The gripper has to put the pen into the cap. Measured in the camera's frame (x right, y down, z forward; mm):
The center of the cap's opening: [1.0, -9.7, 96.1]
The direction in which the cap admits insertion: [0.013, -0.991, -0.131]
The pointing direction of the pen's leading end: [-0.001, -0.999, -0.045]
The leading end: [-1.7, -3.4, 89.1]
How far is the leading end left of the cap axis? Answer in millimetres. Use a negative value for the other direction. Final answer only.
2.6

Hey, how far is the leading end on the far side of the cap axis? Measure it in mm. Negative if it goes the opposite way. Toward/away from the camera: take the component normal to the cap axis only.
-7.8

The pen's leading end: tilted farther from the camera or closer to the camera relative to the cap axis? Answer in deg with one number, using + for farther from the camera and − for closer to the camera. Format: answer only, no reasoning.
5

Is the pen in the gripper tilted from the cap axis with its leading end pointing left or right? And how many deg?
left, 1 deg
